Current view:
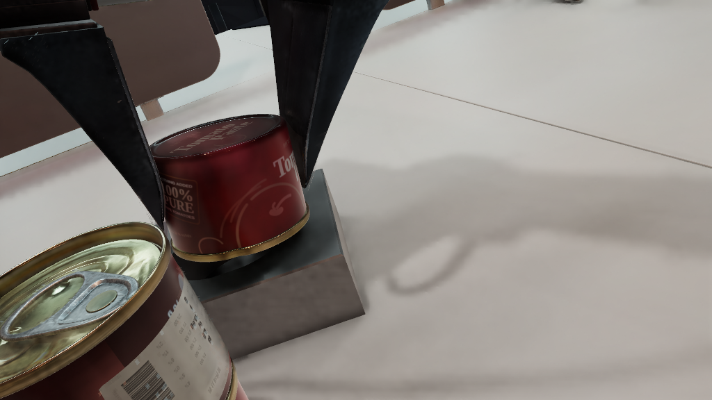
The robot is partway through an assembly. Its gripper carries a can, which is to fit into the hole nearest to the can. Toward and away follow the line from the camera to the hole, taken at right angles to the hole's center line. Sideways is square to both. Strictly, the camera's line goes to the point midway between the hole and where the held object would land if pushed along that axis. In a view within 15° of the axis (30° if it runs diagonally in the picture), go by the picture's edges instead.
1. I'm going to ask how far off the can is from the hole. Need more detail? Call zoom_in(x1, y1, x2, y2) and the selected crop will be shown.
zoom_in(130, 90, 420, 380)
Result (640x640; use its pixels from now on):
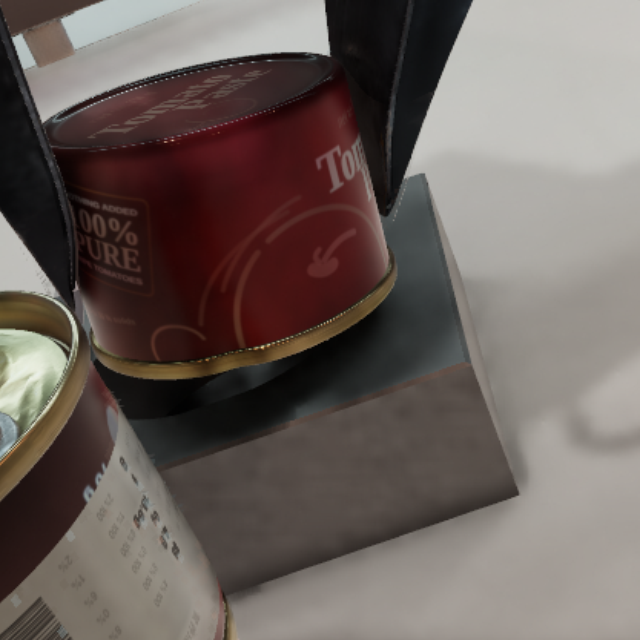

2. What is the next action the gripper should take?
Tilt the can's top 8 degrees left, pivoting on its bottom. Move the can 5.9 mm left and 14.9 mm away from the camera. Then guide it straight in.

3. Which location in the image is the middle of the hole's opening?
(223, 329)

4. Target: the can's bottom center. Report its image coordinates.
(248, 304)

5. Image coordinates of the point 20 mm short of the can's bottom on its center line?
(218, 200)

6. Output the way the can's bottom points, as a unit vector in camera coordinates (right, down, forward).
[0.18, 0.91, 0.37]

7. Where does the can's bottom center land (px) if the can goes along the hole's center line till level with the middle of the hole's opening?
(267, 346)

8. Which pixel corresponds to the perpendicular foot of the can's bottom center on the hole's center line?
(204, 289)
